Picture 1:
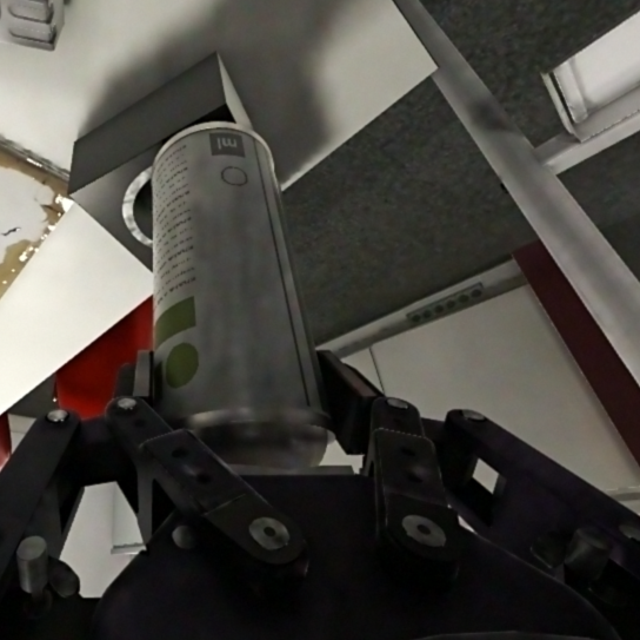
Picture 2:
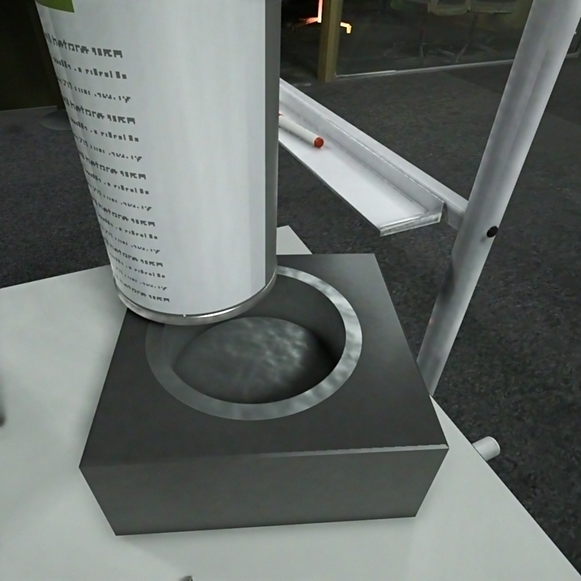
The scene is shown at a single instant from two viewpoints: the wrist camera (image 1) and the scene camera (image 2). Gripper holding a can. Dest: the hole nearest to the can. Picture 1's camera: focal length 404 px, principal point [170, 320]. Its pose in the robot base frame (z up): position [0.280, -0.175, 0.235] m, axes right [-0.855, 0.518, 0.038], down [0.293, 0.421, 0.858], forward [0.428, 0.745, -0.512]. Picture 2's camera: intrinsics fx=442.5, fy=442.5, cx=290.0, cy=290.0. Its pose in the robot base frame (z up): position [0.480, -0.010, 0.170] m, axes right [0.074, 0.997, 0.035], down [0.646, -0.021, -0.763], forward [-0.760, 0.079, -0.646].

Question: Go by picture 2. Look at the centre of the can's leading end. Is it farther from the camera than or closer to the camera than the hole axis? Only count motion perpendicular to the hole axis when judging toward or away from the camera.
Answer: farther

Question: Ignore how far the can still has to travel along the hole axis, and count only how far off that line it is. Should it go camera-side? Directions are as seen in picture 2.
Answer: Yes.

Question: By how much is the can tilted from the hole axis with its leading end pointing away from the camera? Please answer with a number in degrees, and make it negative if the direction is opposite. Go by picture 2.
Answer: 1

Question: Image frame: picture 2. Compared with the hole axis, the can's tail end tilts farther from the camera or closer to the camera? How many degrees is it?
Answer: 1° closer

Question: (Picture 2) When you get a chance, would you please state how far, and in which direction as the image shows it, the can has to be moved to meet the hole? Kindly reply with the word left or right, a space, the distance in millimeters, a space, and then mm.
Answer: right 21 mm

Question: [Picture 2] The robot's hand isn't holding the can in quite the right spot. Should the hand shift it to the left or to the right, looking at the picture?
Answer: It should shift it to the right.

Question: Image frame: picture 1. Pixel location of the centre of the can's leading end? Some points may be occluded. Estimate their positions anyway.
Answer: [211, 177]

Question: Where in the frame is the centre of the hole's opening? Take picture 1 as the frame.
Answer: [188, 211]

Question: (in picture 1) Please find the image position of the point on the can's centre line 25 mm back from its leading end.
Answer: [215, 211]

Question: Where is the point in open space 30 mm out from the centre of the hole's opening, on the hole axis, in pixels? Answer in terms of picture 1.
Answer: [192, 249]

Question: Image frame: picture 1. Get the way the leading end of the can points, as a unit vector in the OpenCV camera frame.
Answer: [-0.03, -0.86, 0.51]

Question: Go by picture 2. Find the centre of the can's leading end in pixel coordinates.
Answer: [198, 268]

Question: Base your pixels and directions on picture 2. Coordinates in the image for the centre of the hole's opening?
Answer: [255, 327]

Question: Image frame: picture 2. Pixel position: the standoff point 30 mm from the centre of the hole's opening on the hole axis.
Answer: [253, 265]

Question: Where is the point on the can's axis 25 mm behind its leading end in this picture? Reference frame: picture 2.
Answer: [191, 216]

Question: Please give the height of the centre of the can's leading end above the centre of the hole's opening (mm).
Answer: 9

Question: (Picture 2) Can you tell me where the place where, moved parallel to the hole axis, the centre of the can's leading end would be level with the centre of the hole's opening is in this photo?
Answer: [200, 285]

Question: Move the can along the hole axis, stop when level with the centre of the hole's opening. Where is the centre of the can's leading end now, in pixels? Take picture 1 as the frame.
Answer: [210, 166]
